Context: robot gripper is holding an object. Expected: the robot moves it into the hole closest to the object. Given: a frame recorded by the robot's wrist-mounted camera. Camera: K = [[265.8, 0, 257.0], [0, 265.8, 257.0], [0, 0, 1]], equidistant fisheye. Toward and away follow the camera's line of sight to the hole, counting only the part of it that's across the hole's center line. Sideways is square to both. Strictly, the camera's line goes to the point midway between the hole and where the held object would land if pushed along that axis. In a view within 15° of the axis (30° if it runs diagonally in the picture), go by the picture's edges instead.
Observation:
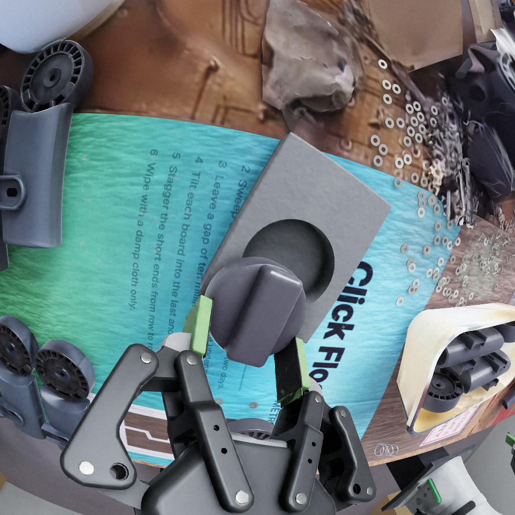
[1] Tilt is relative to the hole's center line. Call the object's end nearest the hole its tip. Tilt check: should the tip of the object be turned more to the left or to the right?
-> right
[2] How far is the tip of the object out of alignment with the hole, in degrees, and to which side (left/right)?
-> 10 degrees, left
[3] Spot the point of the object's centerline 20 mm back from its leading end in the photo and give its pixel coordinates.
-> [261, 316]
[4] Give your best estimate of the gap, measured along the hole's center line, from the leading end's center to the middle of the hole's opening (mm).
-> 7.4
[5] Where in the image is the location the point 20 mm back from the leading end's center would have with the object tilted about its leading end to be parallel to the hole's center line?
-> [256, 320]
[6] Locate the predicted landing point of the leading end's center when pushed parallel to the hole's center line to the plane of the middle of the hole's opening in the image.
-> [251, 300]
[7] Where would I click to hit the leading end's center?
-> [252, 305]
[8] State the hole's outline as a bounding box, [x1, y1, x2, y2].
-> [240, 219, 334, 311]
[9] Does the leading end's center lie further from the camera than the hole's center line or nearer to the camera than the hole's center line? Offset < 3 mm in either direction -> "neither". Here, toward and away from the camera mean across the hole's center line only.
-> Further
